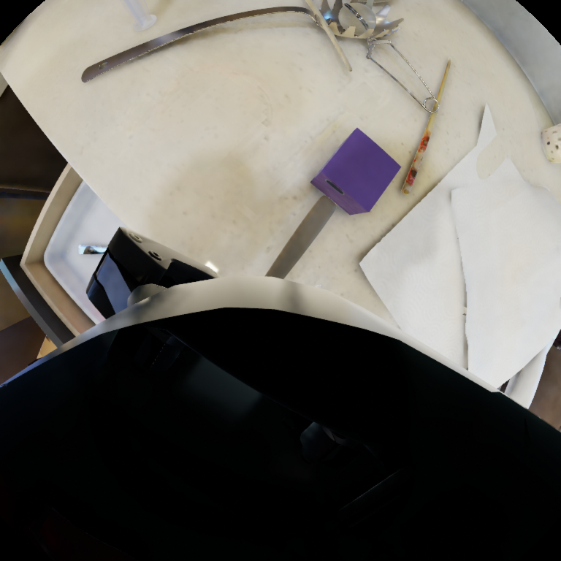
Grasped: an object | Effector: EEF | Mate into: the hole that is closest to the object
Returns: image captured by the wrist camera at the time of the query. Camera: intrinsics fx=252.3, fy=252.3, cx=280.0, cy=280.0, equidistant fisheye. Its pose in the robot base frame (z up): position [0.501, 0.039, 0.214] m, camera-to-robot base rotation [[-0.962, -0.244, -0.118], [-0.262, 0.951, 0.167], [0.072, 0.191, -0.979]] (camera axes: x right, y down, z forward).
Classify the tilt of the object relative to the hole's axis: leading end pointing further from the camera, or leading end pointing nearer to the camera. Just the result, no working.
further

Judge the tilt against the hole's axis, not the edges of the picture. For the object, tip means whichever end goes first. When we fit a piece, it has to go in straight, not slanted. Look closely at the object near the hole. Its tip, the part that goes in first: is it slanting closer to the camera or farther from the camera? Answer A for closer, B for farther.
B

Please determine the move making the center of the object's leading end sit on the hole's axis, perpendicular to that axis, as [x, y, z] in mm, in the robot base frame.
[2.9, -1.2, -0.3]

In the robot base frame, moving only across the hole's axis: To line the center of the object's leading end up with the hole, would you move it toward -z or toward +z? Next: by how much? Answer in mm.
Hard to tell from this view: somewhere between 5.0 mm -z and 5.0 mm +z. A closer look or another angle would help.

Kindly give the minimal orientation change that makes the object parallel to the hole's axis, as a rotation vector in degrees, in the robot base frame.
[-11, 4, 0]

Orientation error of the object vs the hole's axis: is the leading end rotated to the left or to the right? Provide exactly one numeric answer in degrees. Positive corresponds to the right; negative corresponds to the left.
-1

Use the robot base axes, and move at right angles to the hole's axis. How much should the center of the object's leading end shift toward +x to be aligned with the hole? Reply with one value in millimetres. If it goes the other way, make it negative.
2.9

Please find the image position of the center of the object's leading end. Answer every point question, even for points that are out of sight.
(330, 199)

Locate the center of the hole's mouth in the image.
(334, 187)

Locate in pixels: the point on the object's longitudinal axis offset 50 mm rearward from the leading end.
(291, 253)

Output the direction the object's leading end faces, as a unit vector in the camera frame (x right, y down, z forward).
[0.58, -0.81, 0.09]

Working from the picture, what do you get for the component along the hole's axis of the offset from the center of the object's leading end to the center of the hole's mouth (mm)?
10.0 mm

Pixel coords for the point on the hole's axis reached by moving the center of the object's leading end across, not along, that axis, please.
(327, 197)

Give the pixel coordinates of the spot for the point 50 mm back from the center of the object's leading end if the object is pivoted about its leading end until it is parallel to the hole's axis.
(289, 253)

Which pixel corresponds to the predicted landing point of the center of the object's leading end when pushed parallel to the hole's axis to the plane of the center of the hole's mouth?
(338, 189)
